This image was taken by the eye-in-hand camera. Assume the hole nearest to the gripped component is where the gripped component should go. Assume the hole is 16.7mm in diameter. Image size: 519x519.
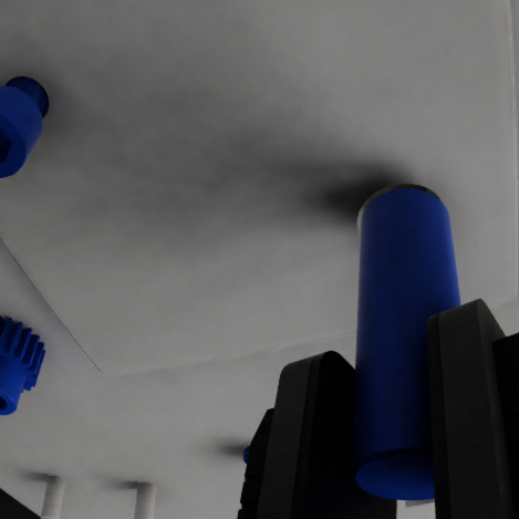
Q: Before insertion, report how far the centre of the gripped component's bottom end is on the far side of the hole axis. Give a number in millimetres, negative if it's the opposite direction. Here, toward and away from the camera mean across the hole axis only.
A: -4

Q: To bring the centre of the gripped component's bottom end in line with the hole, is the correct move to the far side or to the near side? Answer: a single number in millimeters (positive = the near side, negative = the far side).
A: -4

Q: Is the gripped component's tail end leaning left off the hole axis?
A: Yes

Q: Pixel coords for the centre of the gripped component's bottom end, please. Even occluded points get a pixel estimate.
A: (405, 222)

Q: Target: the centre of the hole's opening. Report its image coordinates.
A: (401, 219)

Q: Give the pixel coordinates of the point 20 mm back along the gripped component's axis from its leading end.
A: (409, 306)

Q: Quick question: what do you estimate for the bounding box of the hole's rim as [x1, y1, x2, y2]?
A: [358, 184, 444, 252]

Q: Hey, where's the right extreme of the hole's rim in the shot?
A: (444, 209)

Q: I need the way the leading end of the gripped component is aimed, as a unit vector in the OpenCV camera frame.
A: [0.02, -0.69, 0.73]

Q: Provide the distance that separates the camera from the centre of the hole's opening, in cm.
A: 11.1 cm

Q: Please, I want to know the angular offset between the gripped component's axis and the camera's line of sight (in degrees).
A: 41

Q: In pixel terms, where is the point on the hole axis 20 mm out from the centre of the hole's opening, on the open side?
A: (419, 294)

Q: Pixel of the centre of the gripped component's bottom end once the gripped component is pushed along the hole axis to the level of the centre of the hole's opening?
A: (400, 202)
